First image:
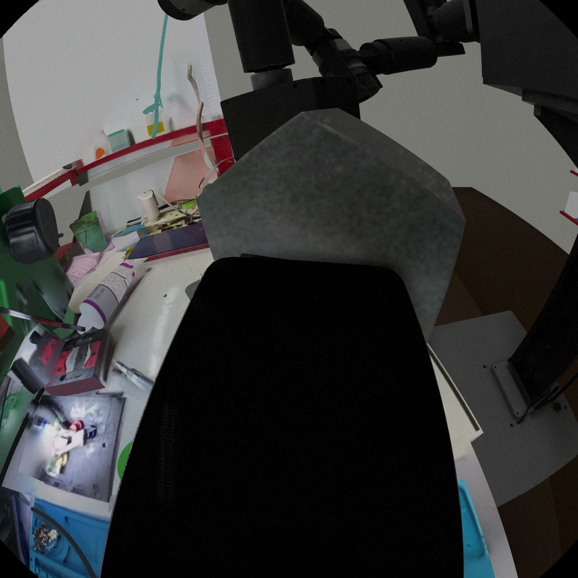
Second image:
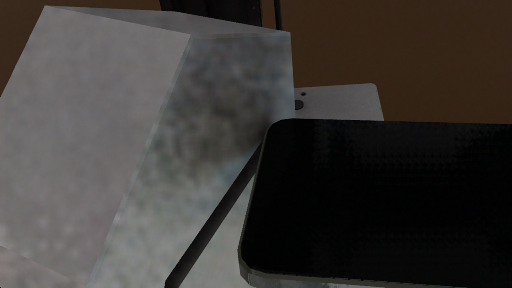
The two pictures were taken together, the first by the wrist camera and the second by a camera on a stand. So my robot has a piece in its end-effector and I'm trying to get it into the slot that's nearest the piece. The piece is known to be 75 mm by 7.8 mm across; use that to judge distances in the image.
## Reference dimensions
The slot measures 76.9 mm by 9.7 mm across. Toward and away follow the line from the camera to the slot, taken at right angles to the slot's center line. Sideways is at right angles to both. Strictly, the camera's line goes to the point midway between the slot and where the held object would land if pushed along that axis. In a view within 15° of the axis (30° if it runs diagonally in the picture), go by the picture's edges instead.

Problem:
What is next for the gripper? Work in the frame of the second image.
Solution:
Tilt the piece's back end 15° down in the image and 12° towards the camera, pivoting on its leading end. Roll it 8° counterclockwise, as seen from its back end. Shift the piece 6.8 mm down in the image and 8.0 mm away from the camera. Then push it straight in.
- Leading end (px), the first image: [305, 266]
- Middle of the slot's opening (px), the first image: [314, 272]
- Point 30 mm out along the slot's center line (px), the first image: [286, 319]
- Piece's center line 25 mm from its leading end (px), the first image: [303, 313]
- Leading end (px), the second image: [253, 188]
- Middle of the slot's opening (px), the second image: [228, 201]
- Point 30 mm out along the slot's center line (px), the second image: [308, 228]
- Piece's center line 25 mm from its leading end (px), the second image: [330, 192]
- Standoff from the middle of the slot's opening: 10.6 mm
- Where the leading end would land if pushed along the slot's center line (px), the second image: [225, 179]
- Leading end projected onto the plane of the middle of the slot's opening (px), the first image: [314, 252]
